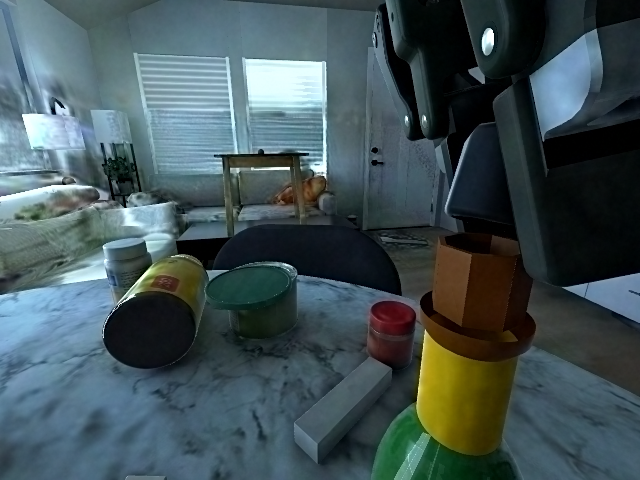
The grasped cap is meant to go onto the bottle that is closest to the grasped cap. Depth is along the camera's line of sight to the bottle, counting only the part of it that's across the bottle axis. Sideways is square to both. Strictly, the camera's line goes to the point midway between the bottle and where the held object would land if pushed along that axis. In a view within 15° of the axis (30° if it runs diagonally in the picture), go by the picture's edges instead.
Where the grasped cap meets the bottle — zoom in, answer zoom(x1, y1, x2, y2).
zoom(380, 110, 640, 370)
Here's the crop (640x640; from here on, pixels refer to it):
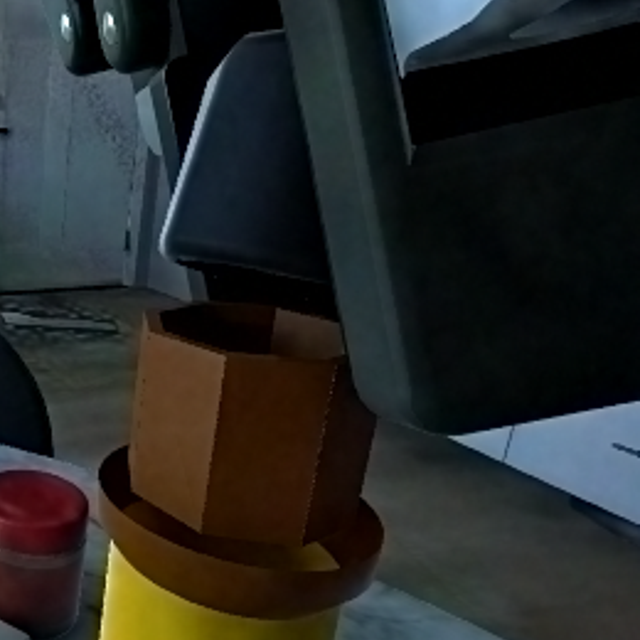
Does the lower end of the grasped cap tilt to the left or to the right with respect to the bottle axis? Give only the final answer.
left
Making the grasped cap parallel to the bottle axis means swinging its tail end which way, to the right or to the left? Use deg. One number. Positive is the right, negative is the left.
-8
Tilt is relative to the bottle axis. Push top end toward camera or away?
toward
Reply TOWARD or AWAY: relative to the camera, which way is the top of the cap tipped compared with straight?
AWAY
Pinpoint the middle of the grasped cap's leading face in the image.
(294, 288)
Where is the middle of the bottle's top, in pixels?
(256, 327)
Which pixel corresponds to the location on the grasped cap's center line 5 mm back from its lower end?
(311, 238)
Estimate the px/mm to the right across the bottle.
11.4
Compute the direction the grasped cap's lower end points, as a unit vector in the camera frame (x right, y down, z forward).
[-0.25, 0.96, 0.11]
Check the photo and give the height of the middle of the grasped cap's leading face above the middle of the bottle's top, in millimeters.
4 mm
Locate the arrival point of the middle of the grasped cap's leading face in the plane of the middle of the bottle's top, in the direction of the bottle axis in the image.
(287, 329)
